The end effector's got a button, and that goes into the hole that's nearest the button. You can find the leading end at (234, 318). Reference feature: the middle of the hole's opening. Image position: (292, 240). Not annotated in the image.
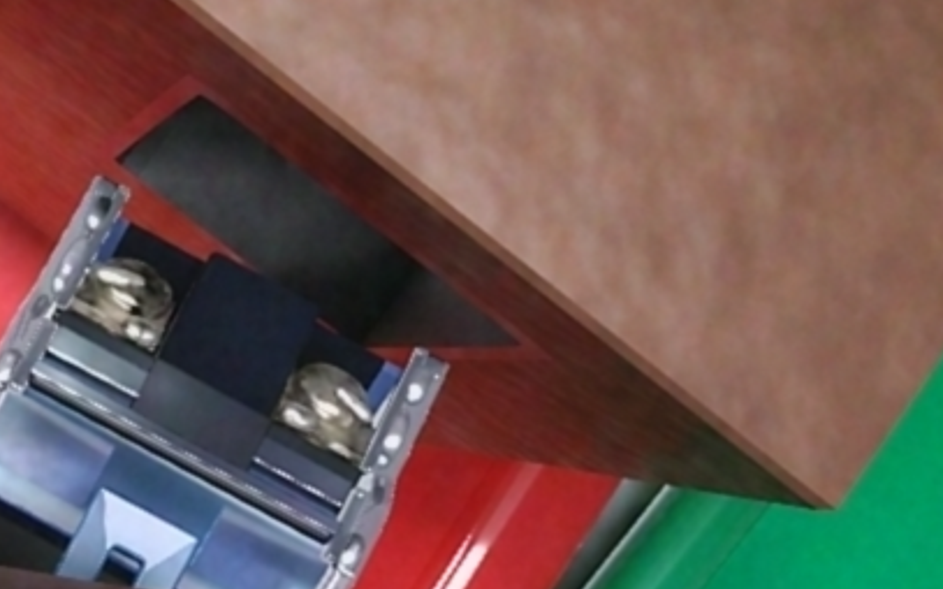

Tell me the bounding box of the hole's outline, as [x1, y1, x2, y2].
[111, 91, 528, 348]
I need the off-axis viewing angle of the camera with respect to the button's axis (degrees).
72°
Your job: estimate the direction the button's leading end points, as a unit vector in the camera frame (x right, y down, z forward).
[0.46, -0.86, 0.20]
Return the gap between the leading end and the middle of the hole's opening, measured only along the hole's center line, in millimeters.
9 mm
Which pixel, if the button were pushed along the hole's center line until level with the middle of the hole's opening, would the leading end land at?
(297, 230)
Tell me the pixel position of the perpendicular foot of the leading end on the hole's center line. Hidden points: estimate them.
(231, 326)
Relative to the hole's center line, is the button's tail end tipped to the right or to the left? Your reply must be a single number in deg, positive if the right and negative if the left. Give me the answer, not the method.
8
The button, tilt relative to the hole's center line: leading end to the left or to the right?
Left
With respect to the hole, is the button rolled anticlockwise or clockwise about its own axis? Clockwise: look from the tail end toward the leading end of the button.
Anticlockwise
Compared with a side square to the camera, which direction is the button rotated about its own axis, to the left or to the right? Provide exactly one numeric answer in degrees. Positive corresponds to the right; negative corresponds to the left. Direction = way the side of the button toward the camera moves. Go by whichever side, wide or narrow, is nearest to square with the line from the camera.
3
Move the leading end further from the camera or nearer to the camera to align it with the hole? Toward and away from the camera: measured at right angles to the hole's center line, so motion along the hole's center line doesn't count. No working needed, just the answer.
Further
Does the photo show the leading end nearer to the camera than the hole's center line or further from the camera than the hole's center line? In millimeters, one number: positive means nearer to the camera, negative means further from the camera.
4
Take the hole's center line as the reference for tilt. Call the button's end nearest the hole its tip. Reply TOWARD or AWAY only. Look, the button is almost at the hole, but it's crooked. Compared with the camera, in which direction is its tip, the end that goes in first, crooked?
AWAY
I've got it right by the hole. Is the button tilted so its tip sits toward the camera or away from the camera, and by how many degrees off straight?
Tip away from the camera, 9°
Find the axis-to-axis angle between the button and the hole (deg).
12°
